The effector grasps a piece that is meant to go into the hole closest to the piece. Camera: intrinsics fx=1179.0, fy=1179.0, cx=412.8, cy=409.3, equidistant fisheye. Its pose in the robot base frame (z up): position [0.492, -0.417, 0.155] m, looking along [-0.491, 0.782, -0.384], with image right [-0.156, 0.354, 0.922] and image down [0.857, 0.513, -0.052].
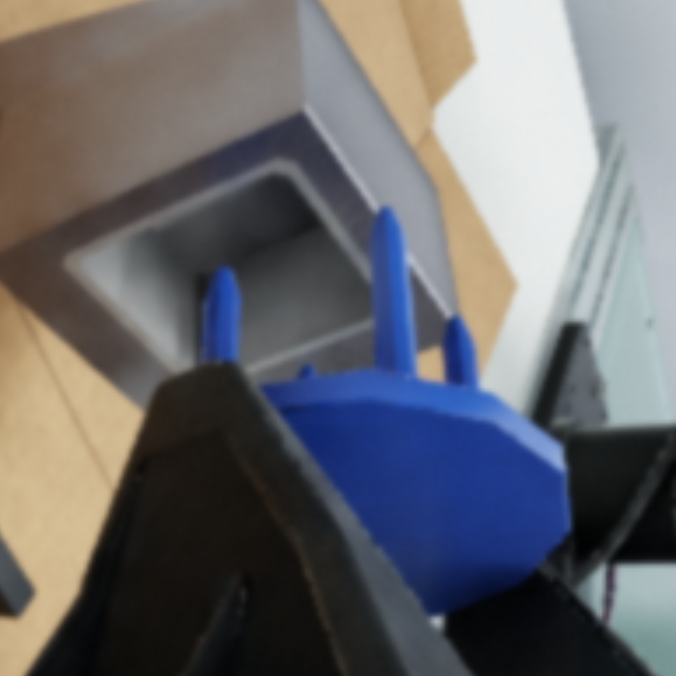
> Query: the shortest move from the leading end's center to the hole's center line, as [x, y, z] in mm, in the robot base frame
[4.2, -3.7, -14.0]
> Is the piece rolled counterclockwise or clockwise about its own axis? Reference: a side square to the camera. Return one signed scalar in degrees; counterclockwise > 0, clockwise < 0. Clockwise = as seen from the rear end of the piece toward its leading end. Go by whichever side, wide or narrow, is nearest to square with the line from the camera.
+25
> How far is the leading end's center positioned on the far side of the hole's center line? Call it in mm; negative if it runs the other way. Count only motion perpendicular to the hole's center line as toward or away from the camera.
-2.3
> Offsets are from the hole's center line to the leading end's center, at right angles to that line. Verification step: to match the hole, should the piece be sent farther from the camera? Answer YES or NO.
YES
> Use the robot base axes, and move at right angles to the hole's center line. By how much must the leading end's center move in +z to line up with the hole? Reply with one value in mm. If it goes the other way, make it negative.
-14.0
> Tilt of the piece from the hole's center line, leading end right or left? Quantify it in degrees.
Right, 3°
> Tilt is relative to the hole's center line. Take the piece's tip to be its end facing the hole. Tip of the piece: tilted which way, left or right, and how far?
3° to the right
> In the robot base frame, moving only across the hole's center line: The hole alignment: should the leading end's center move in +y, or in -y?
-y
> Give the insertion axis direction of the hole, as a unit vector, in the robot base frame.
[-0.96, 0.00, -0.29]
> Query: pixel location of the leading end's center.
(342, 295)
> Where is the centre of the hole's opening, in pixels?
(236, 286)
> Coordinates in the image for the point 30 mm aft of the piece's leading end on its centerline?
(349, 477)
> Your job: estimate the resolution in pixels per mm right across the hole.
7.0
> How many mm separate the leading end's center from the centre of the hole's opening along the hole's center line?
5.0 mm
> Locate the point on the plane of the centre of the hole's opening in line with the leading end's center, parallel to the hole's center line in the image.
(340, 268)
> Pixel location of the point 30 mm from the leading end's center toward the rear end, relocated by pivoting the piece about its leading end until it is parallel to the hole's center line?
(362, 477)
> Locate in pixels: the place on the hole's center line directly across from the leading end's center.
(237, 313)
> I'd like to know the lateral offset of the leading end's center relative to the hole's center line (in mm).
15.0 mm
